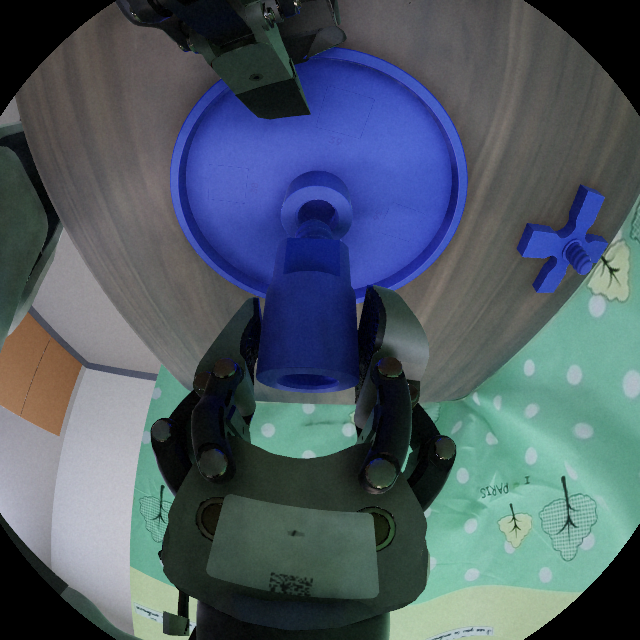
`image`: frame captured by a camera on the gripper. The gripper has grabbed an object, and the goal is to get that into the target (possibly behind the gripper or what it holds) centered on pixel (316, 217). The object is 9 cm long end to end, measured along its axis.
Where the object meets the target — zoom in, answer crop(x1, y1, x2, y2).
crop(220, 170, 400, 350)
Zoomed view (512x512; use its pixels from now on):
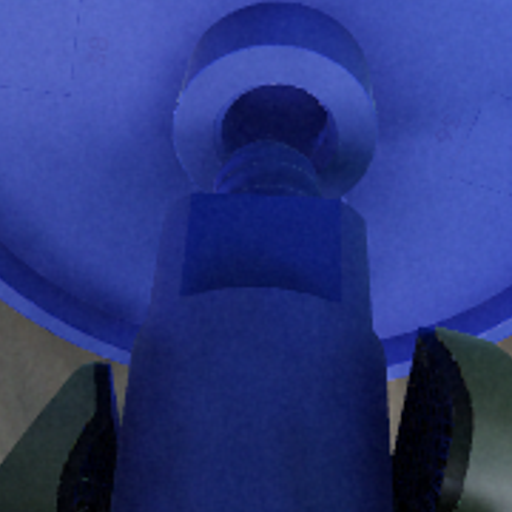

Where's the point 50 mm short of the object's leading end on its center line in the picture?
(258, 370)

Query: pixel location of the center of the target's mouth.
(275, 135)

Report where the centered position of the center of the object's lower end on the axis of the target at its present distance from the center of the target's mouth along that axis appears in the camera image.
(274, 148)

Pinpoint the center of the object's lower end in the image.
(267, 169)

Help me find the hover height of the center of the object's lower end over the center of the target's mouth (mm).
5.3 mm

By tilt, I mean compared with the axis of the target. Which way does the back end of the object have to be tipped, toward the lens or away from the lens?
Toward the lens

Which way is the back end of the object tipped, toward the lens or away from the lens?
Away from the lens

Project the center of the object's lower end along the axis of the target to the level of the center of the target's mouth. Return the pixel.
(268, 155)

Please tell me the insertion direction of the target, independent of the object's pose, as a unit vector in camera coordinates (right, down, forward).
[0.02, -0.80, 0.60]

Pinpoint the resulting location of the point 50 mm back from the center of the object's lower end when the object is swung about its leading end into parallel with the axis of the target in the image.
(258, 340)

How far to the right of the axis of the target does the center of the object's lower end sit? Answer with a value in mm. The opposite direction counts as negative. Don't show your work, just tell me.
-1.2

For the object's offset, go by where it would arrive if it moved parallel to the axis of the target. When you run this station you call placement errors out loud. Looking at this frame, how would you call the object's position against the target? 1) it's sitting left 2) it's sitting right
1

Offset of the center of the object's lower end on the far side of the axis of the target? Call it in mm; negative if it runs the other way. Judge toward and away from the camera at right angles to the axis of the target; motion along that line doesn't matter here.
5.1

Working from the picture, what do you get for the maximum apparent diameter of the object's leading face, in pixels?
85 px

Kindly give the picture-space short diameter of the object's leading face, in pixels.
61 px

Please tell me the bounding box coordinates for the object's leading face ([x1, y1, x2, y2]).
[225, 137, 310, 198]
